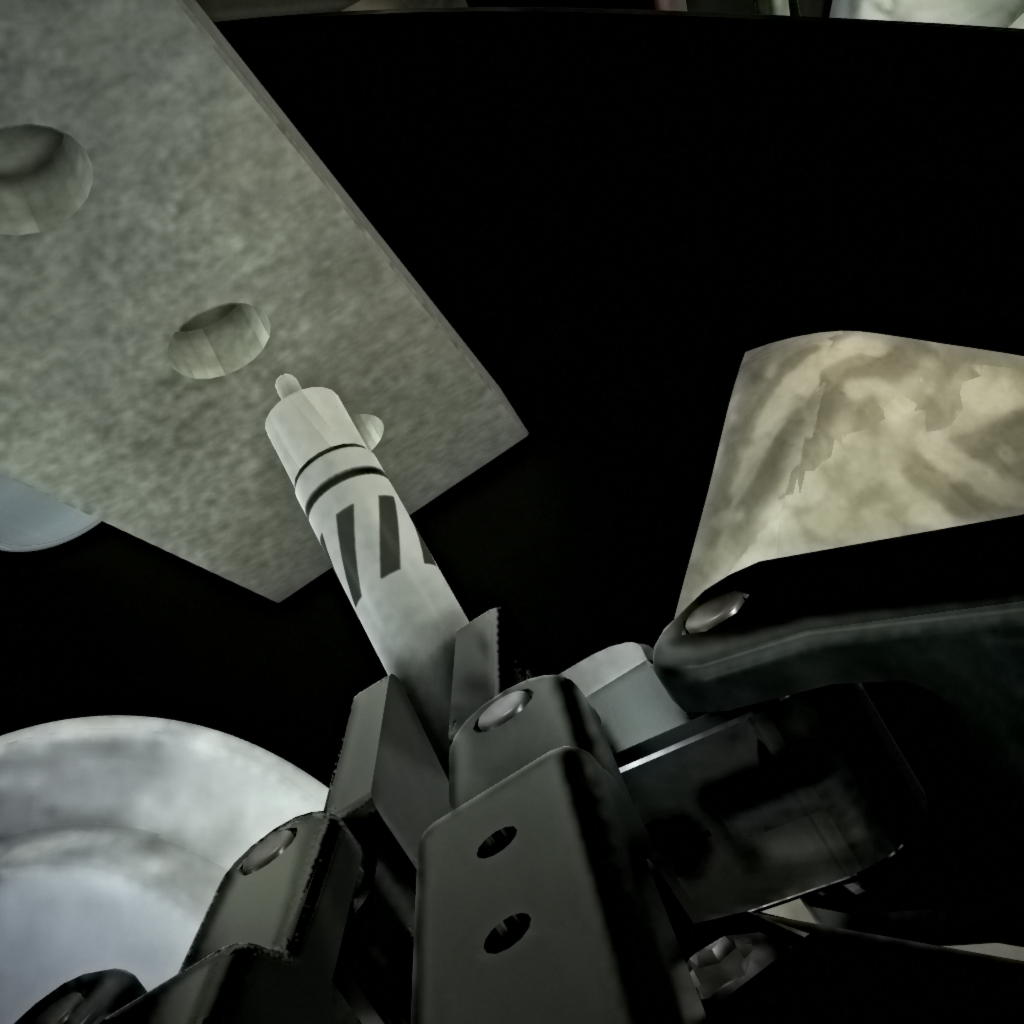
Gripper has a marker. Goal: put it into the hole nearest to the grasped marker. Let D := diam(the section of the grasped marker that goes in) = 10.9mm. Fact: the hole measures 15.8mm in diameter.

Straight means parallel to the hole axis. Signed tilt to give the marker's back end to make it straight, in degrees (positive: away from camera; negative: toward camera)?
+2°
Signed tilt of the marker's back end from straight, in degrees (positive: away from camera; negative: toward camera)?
-2°
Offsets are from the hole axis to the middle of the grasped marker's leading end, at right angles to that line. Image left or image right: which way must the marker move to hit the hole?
Image left
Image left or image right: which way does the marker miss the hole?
Image right
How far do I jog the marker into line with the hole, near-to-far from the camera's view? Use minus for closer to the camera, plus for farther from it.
+4.9 mm
